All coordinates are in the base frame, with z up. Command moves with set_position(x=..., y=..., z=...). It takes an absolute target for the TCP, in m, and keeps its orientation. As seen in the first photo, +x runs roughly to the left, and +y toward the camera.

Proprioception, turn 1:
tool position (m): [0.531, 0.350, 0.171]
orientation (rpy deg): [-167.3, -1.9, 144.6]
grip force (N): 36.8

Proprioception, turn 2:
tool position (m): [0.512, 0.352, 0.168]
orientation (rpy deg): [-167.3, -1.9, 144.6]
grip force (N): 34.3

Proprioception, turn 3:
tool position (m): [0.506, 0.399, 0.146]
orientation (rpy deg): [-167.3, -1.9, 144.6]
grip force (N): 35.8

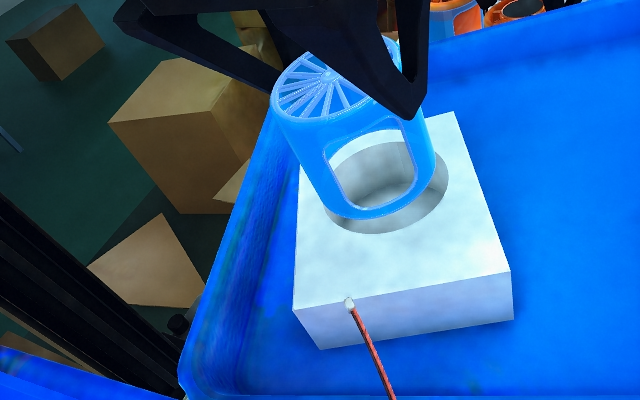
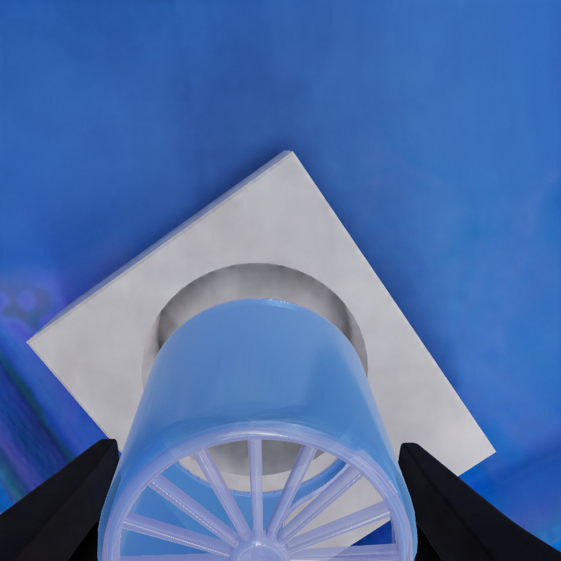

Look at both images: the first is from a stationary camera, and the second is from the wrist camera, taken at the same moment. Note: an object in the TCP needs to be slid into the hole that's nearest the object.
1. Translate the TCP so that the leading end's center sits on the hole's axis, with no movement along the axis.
set_position(x=0.505, y=0.396, z=0.146)

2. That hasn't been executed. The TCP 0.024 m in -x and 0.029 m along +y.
set_position(x=0.482, y=0.428, z=0.146)

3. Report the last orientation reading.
[-167.3, -1.9, 144.6]
